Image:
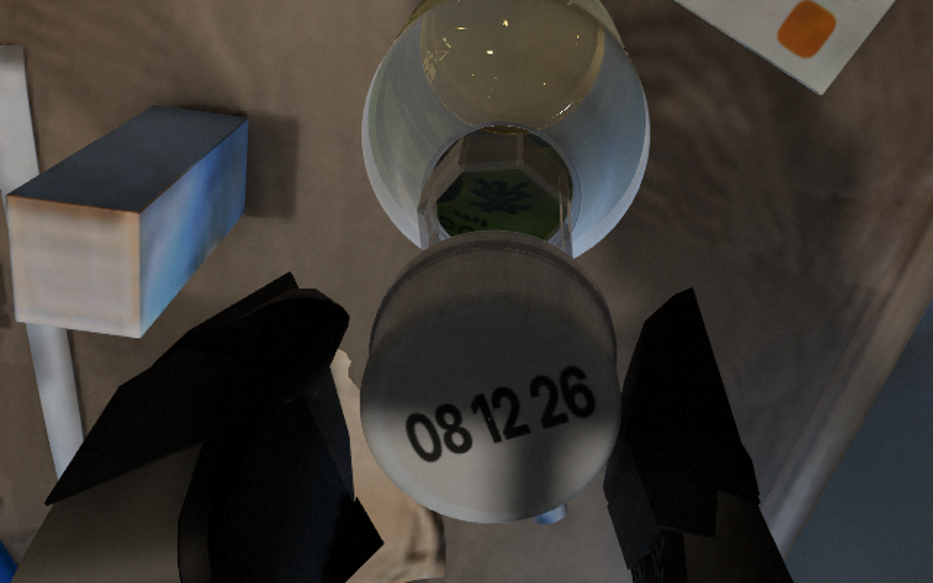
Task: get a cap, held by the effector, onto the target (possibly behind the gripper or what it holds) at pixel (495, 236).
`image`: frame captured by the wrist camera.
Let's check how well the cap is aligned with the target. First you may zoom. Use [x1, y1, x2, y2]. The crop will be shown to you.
[290, 80, 790, 580]
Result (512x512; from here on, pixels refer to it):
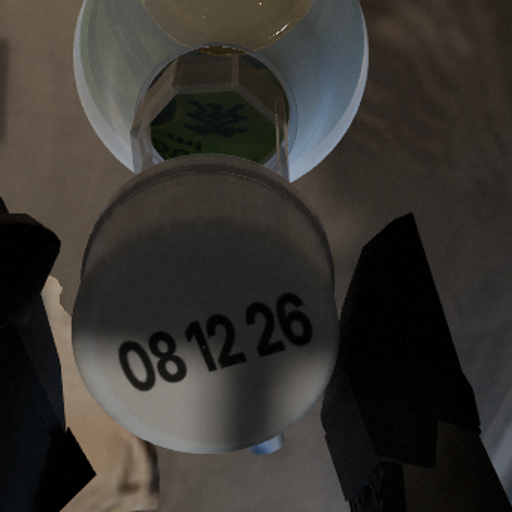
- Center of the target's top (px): (209, 159)
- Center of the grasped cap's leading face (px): (208, 267)
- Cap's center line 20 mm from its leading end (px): (204, 341)
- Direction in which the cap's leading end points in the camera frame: [0.05, -0.37, 0.93]
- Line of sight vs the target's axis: 22°
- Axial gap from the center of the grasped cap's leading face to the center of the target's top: 31 mm
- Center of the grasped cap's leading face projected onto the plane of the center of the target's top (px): (213, 177)
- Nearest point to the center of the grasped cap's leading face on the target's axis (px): (203, 245)
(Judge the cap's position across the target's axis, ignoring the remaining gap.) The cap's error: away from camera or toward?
Away from the camera.
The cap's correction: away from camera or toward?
Toward the camera.
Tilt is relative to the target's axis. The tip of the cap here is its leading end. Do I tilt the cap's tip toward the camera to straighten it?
Yes.
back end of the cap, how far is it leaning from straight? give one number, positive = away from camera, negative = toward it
-3°
